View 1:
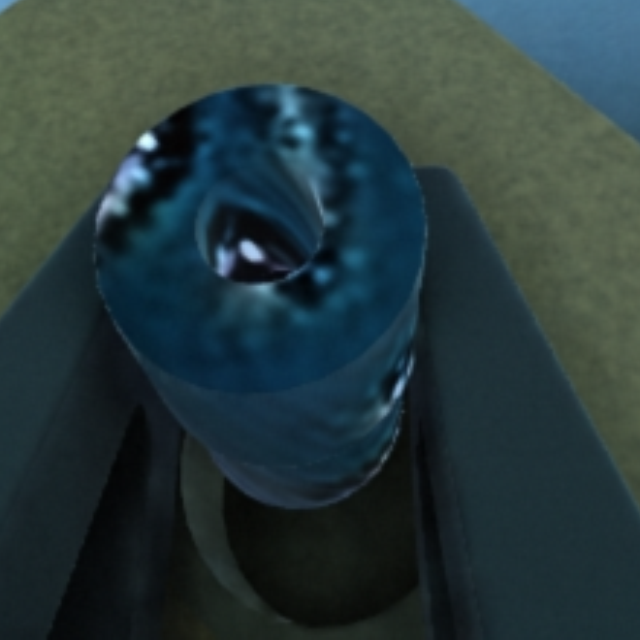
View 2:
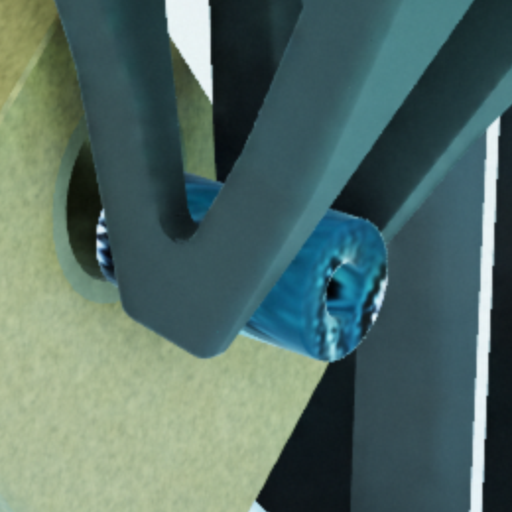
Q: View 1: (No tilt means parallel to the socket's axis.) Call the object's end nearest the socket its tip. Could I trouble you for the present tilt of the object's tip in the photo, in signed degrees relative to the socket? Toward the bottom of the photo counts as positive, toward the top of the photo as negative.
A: +3.6°
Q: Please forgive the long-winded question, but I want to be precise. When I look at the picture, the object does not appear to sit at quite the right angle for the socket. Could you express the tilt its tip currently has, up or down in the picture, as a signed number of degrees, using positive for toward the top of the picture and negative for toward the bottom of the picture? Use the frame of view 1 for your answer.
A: -3.6°
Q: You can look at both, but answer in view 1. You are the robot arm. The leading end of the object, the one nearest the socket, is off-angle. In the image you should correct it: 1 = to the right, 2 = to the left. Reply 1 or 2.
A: 1
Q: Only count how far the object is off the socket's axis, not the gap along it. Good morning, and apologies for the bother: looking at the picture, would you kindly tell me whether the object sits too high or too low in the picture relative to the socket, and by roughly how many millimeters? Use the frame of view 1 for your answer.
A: Too high, by 4.2 mm
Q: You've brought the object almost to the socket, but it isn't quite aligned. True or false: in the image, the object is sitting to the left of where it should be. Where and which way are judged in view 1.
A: True
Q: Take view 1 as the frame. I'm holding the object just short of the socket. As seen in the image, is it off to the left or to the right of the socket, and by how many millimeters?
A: To the left, 1.5 mm
